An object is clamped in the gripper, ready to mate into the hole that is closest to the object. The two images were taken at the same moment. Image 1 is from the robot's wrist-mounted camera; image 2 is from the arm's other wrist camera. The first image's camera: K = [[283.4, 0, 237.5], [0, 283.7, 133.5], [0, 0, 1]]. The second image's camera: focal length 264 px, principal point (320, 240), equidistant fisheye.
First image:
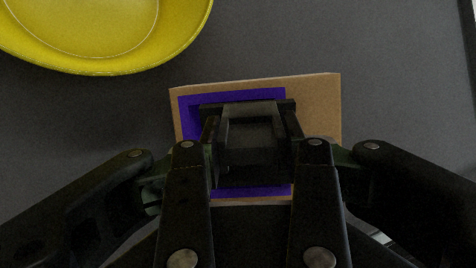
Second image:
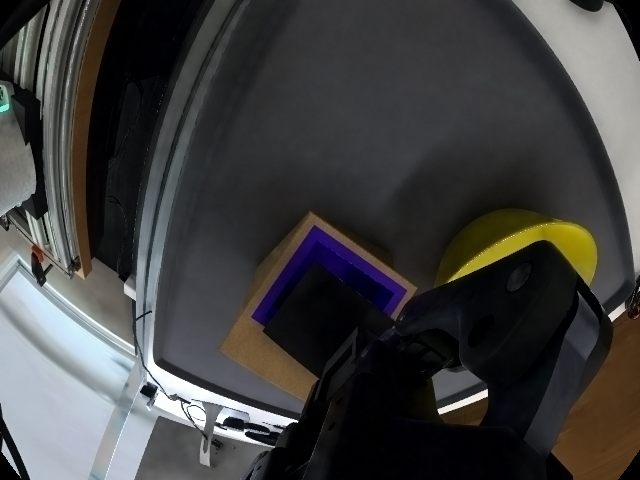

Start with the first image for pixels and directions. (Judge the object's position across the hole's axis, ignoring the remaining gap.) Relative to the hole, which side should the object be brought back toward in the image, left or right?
Left
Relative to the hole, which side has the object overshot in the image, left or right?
Right
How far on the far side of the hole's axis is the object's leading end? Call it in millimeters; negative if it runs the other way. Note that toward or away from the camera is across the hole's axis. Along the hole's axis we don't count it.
-7.1
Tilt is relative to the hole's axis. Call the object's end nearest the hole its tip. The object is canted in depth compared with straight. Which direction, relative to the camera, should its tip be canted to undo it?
Away from the camera
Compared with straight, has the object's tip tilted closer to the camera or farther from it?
Closer to the camera.
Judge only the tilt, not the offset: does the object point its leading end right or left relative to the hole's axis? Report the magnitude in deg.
8° left
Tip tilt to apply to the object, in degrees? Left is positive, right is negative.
-8°
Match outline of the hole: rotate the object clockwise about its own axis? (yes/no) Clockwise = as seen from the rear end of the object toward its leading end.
No
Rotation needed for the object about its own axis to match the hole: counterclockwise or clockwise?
Counterclockwise
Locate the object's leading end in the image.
(249, 145)
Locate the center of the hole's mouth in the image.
(235, 146)
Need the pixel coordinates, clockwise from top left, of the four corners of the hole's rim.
(187, 104), (275, 97), (281, 186), (199, 190)
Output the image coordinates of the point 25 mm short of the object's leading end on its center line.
(250, 164)
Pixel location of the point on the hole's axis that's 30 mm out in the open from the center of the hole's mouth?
(229, 159)
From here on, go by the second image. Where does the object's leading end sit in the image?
(326, 326)
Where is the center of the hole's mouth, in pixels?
(331, 305)
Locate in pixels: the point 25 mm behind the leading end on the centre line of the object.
(320, 339)
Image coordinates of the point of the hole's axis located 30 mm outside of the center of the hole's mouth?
(336, 320)
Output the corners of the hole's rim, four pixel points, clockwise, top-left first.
(317, 239), (395, 293), (343, 363), (264, 315)
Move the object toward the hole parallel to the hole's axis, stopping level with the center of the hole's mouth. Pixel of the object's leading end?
(325, 321)
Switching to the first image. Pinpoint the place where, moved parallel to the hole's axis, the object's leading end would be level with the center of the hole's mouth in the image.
(250, 141)
